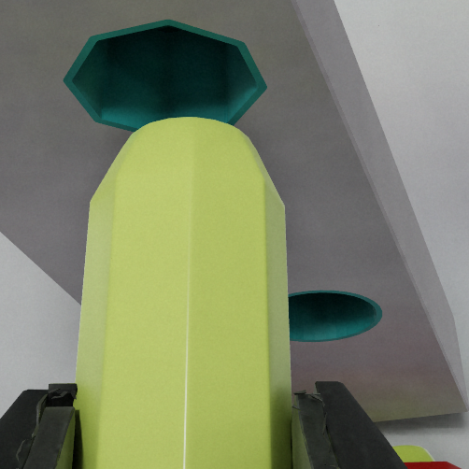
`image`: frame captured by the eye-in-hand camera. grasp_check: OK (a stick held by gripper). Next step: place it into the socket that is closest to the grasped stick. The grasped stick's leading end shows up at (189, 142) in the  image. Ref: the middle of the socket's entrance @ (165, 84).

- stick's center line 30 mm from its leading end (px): (182, 450)
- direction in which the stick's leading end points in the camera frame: [0.00, -0.83, 0.56]
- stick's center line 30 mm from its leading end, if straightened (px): (183, 440)
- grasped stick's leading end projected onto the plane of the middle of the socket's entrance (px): (190, 87)
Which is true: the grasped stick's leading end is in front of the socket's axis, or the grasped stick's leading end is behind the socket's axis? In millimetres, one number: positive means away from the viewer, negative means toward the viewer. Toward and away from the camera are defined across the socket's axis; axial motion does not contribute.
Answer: 0
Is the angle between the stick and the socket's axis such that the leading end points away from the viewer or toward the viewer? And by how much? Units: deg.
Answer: toward, 7 degrees
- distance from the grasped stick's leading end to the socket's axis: 3 mm
